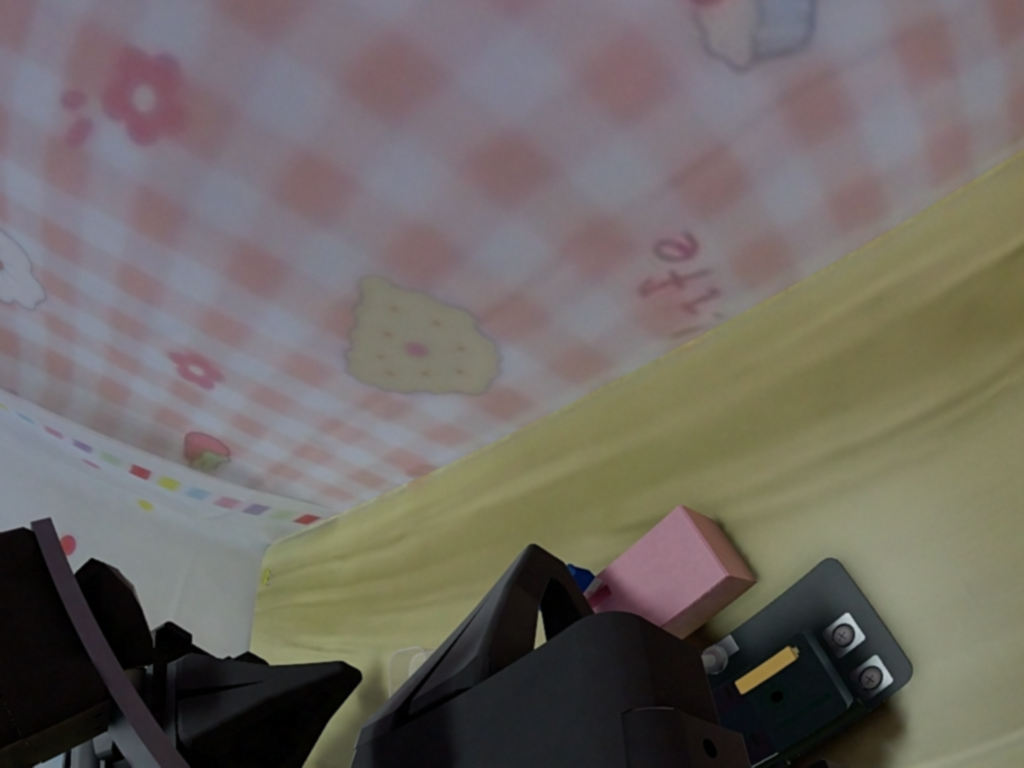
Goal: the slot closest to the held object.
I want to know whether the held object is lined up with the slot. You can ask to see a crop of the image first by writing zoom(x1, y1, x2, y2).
zoom(530, 560, 640, 670)
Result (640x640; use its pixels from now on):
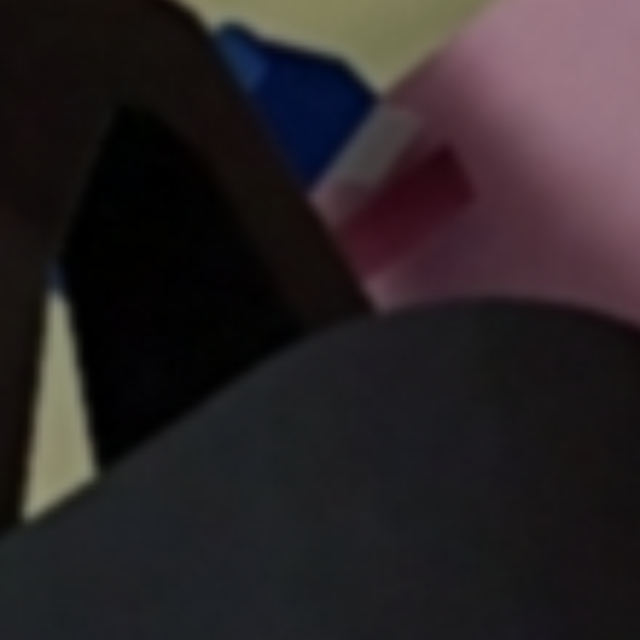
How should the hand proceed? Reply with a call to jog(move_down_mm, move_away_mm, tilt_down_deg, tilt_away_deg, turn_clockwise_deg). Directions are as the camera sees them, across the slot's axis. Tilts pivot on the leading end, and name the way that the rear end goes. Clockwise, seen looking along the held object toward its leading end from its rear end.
jog(2.9, 0.0, 1, -1, 17)
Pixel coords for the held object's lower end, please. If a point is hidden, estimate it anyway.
(352, 209)
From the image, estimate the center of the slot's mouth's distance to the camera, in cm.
16.9 cm
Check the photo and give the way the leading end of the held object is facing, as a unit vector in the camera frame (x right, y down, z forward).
[0.71, 0.42, 0.56]
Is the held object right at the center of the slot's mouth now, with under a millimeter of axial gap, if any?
yes
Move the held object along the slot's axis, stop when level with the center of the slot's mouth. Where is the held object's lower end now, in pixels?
(353, 209)
